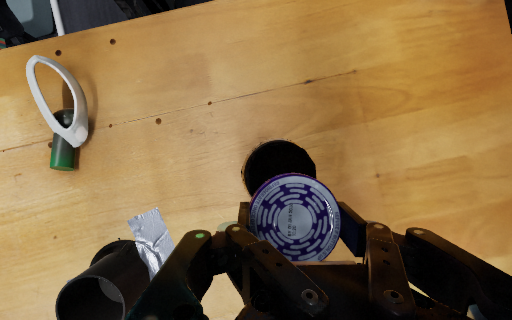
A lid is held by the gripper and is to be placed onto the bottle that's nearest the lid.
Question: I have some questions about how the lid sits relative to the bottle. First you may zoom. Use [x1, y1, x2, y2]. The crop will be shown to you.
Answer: [160, 90, 390, 320]
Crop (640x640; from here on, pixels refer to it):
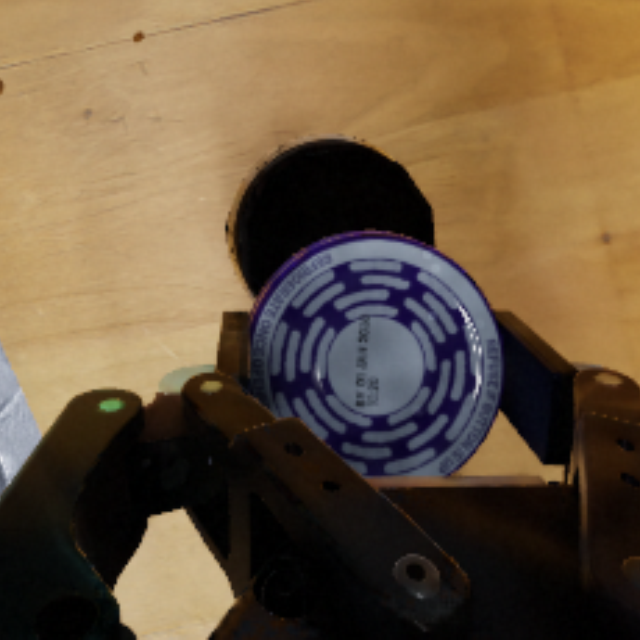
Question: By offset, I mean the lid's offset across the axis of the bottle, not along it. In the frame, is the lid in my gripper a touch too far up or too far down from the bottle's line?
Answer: down
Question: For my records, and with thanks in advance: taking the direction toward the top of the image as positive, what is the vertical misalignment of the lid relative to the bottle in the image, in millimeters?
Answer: -28 mm
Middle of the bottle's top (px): (337, 242)
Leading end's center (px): (369, 358)
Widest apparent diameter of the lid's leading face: 259 px
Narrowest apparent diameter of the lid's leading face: 253 px
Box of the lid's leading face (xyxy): [241, 230, 495, 489]
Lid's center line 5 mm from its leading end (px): (373, 363)
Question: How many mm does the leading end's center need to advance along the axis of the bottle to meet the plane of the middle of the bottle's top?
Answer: Hard to tell from nearly end-on: probably 11 to 30 mm. A look from the side would help.
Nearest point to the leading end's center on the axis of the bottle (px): (347, 250)
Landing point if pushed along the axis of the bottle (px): (356, 337)
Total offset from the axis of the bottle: 29 mm
